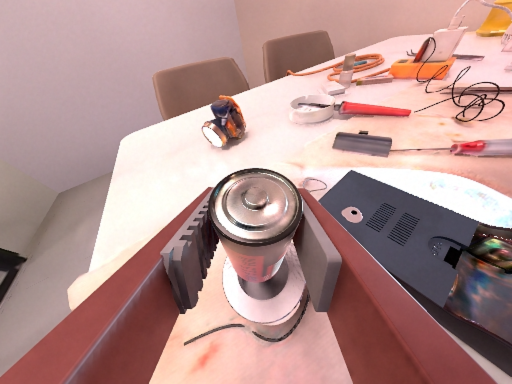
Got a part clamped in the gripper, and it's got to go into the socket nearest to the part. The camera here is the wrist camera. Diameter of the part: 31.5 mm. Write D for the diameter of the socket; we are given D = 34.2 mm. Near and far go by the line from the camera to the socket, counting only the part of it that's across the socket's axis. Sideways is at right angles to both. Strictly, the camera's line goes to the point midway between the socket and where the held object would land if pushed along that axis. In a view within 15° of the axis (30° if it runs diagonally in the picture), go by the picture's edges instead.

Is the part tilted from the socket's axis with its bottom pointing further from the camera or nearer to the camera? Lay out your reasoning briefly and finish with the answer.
Bottom at (256, 253)
50 mm back along its center line: (255, 210)
If it were straight, that would be at (234, 206)
The difference has a component of 11.9 px nearer to the camera
At about 2.08 px/mm, that's 11.9 / 2.08 = 5.7 mm
Its top leans asin(5.7 / 50) = 7° that way, so its bottom points further from the camera
So: further
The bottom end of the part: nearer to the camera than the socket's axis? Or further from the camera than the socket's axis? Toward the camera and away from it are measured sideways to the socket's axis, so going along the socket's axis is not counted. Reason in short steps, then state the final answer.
Bottom at (256, 253), socket at (262, 268)
Gap along the axis ≈ 13.2 mm
Pushed straight in, it lands at (259, 260)
Its miss has a component of 8.2 px further from the camera
Scale that way ≈ 1.53 px/mm
Offset = 8.2 / 1.53 = 5.4 mm
So: further
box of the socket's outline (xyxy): [237, 243, 288, 299]
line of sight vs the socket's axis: 17°
